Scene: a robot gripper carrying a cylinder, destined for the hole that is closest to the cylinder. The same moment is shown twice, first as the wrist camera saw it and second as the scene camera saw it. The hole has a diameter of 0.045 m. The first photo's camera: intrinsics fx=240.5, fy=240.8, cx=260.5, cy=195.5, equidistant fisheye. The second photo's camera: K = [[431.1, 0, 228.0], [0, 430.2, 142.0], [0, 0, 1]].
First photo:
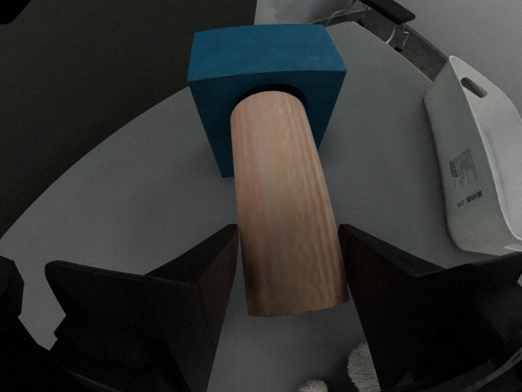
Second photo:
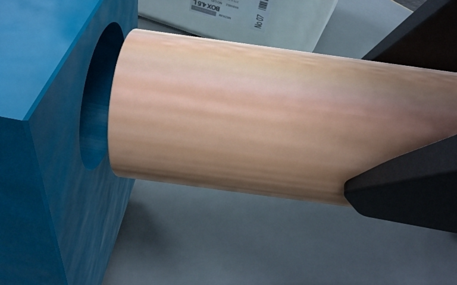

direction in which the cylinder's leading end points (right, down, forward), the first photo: [-0.12, -0.91, 0.40]
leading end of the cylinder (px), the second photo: x=128, y=103
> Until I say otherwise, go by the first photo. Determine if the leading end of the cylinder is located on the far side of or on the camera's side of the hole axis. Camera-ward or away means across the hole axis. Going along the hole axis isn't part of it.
camera's side
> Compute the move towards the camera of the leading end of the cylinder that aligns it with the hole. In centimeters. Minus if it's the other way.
-0.24
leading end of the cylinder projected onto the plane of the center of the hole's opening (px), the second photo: x=102, y=98
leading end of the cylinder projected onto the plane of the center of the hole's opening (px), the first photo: x=266, y=108
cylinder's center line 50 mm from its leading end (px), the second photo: x=295, y=126
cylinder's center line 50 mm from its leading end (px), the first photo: x=282, y=197
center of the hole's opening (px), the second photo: x=105, y=97
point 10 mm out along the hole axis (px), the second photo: x=138, y=103
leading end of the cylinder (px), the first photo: x=268, y=118
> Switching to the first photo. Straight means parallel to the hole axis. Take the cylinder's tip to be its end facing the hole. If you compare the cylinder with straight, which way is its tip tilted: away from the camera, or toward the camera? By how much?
Away from the camera, 3 degrees
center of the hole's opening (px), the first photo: x=271, y=110
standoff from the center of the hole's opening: 0.79 cm
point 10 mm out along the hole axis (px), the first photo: x=273, y=122
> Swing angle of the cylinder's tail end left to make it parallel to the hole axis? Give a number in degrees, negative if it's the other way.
1
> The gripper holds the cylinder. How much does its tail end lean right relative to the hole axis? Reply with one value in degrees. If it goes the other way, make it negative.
1
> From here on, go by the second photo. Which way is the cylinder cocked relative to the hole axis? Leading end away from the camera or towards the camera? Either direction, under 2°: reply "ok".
ok
